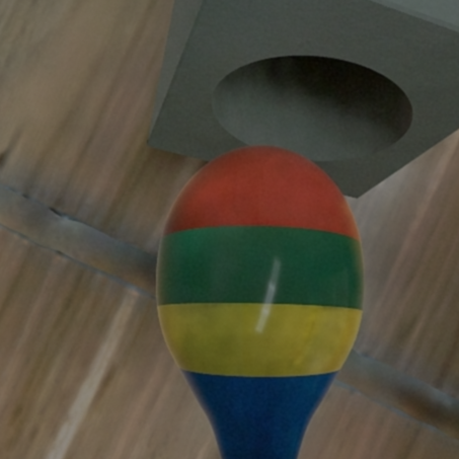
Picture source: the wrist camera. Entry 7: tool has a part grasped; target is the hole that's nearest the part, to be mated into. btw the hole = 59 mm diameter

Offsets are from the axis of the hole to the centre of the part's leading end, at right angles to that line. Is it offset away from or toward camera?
Toward

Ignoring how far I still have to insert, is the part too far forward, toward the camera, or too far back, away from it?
It's too far forward.

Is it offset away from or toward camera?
Toward

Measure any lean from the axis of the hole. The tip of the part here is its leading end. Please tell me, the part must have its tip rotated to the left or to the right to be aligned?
To the right.

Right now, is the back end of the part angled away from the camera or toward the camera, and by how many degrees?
Away from the camera, 10 degrees

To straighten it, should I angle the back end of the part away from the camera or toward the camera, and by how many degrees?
Toward the camera, 10 degrees

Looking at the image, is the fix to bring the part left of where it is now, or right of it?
The fix is to bring it right.

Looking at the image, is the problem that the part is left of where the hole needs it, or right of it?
It's left of it.
